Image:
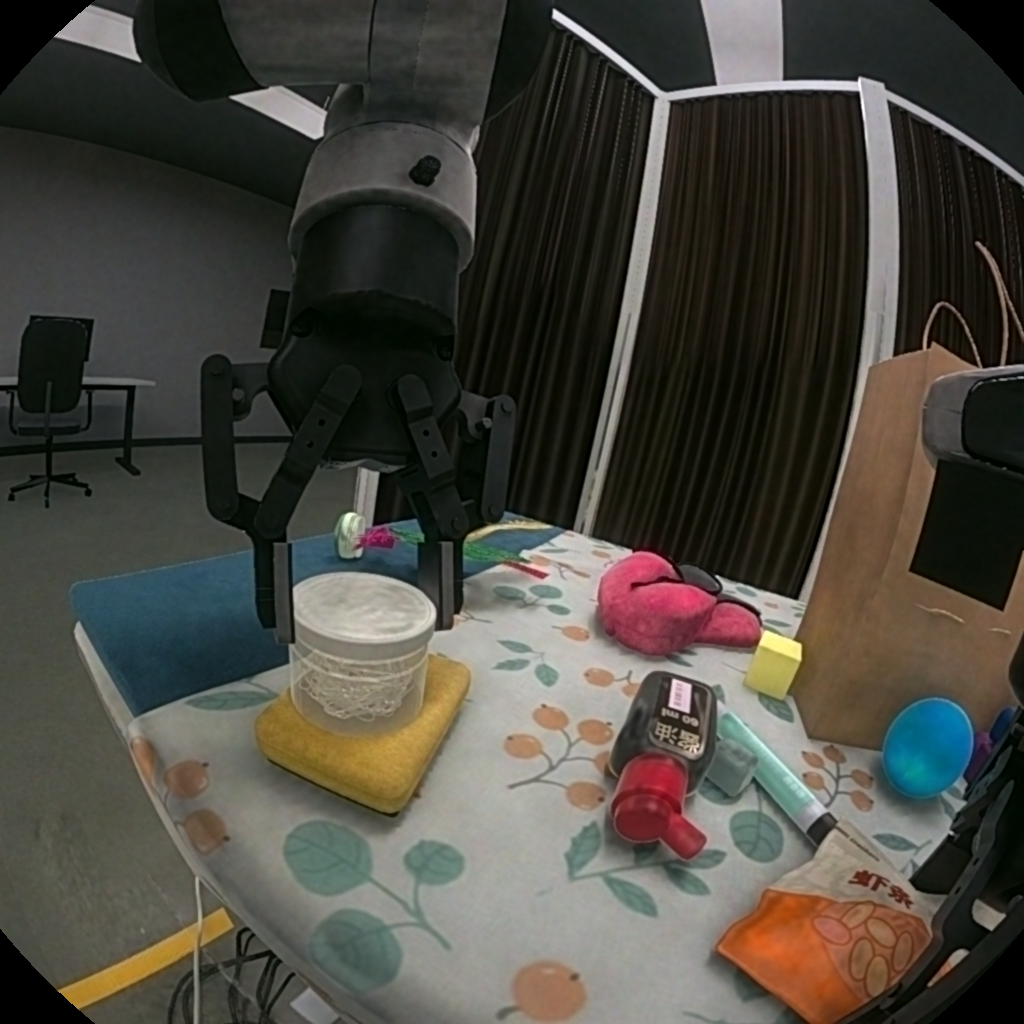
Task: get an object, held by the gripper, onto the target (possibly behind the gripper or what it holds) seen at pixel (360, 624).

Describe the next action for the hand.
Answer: It's lined up and straight, so push it straight on.
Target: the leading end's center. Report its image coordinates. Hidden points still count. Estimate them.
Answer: (360, 619)
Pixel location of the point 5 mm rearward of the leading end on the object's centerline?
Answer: (361, 608)
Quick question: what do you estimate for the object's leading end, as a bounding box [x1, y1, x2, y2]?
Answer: [286, 587, 434, 661]
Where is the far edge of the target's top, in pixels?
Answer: (362, 594)
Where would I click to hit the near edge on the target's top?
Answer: (358, 664)
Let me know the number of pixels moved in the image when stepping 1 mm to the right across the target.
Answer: 2.4
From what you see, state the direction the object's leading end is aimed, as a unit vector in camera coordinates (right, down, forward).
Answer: [-0.19, 0.96, 0.22]
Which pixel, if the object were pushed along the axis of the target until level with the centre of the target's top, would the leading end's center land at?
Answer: (360, 624)
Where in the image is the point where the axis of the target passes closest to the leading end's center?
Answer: (360, 619)
